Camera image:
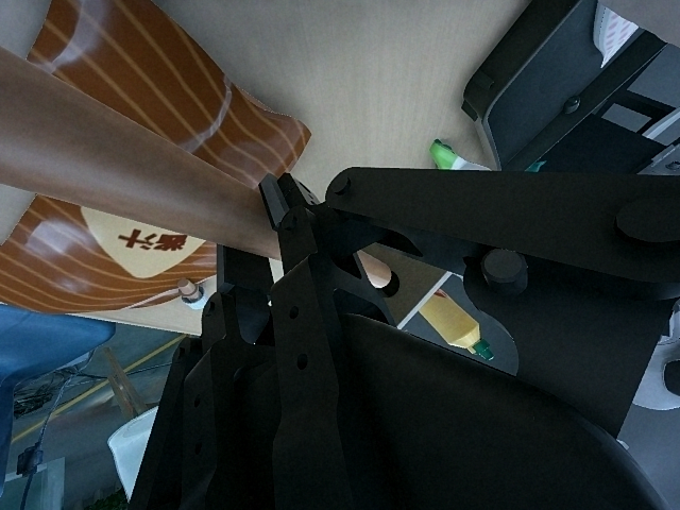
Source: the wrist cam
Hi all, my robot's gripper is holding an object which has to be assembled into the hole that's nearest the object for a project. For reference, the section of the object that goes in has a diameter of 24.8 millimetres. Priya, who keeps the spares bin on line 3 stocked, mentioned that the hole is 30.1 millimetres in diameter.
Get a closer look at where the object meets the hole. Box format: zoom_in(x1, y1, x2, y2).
zoom_in(340, 200, 450, 310)
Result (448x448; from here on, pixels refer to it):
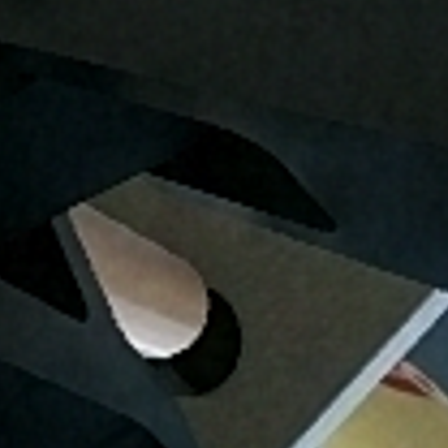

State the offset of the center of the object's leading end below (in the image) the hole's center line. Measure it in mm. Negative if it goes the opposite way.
-7

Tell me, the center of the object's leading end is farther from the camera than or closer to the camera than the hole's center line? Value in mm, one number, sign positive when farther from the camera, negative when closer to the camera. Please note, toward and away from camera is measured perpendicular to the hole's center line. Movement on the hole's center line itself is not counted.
-2

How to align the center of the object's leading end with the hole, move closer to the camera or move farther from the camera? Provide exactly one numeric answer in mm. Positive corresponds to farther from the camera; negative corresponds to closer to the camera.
+2

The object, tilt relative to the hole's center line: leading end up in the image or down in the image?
down

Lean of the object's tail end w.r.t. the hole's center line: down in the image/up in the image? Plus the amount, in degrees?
up, 5°
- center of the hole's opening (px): (184, 339)
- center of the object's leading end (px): (159, 306)
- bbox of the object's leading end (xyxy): [112, 256, 209, 357]
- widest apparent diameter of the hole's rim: 117 px
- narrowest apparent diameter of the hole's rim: 110 px
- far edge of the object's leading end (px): (113, 301)
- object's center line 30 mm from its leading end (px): (107, 284)
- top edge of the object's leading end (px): (166, 256)
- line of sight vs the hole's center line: 20°
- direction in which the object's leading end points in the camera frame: [0.51, 0.23, 0.83]
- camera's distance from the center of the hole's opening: 24.3 cm

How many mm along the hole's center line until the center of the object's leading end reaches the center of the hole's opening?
Unclear from this far: probably 5 to 31 mm. A closer look would help.
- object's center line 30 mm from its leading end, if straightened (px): (107, 298)
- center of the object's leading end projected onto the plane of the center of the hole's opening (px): (193, 311)
